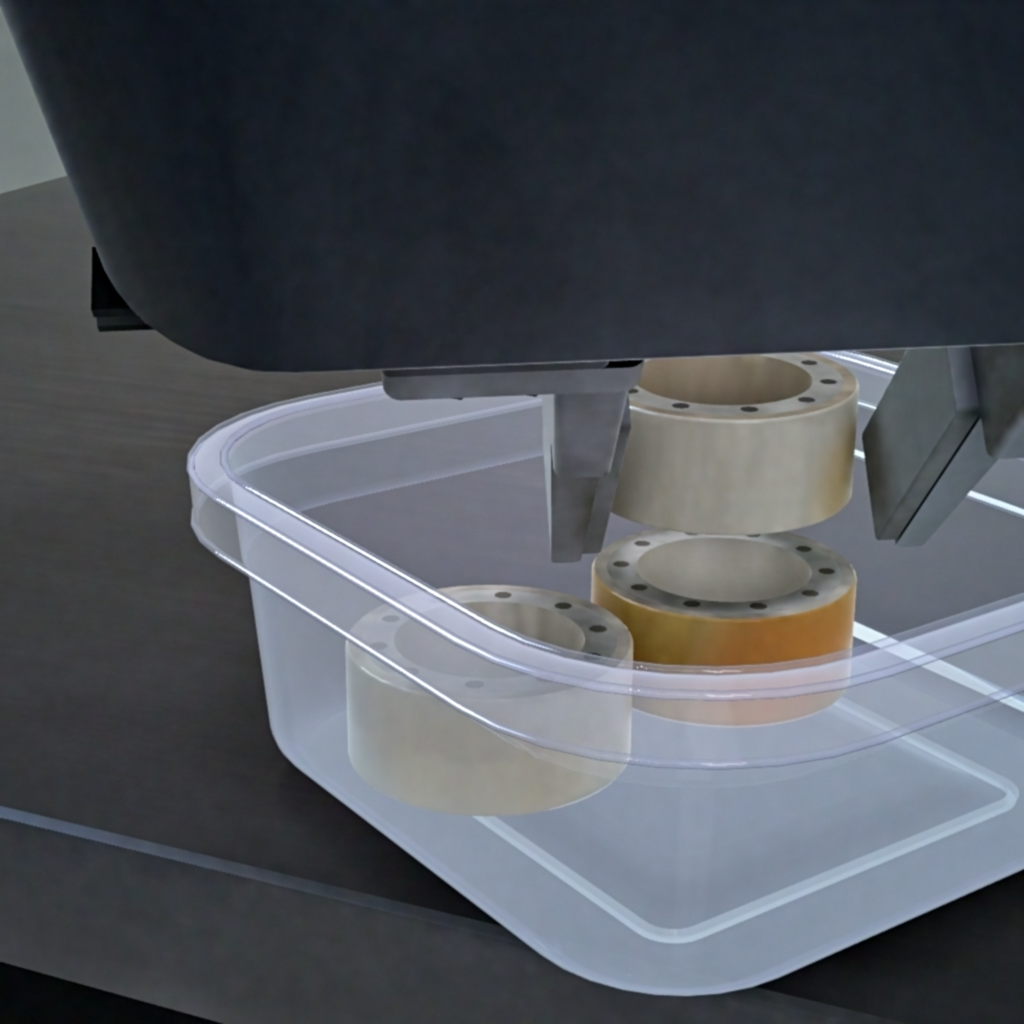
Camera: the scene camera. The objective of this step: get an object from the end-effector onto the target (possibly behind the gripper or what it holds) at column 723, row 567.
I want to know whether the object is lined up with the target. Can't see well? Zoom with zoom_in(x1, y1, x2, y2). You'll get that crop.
zoom_in(420, 230, 930, 740)
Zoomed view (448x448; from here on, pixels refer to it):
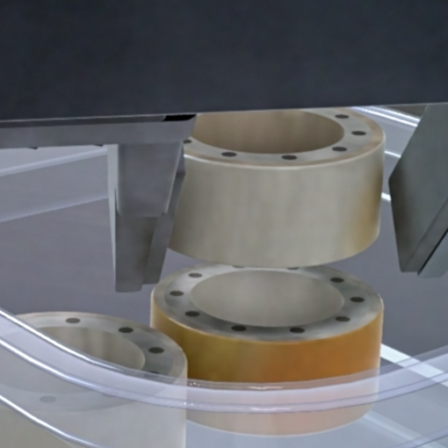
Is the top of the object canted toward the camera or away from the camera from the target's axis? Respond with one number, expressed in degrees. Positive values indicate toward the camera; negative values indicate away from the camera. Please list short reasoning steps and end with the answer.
If it were straight, the object would be seen about 71° from end-on
It's seen about 70° from end-on
Its top leans 71 - 70 = 1° toward the camera, so its lower end points away from the camera
So: 1
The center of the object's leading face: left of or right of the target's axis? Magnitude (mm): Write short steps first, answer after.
Lower end at [260, 226], target at [266, 296]
Gap along the axis ≈ 12.8 mm
Pushed straight on, it lands at [258, 293]
Its miss has a component of 8.6 px left
Scale that way ≈ 5.66 px/mm
Offset = 8.6 / 5.66 = 1.5 mm
So: left, 1.5 mm
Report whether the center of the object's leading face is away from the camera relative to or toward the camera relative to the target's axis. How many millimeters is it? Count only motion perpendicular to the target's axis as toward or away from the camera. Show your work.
Lower end at [260, 226], target at [266, 296]
Gap along the axis ≈ 12.8 mm
Pushed straight on, it lands at [258, 293]
Its miss has a component of 2.2 px away from the camera
Scale that way ≈ 2.06 px/mm
Offset = 2.2 / 2.06 = 1.1 mm
So: away, 1.1 mm
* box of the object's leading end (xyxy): [144, 187, 379, 269]
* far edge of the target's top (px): [268, 256]
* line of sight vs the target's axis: 69°
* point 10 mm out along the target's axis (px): [268, 243]
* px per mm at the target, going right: 5.7
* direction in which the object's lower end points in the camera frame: [0.00, 0.93, 0.36]
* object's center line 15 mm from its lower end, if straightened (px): [264, 143]
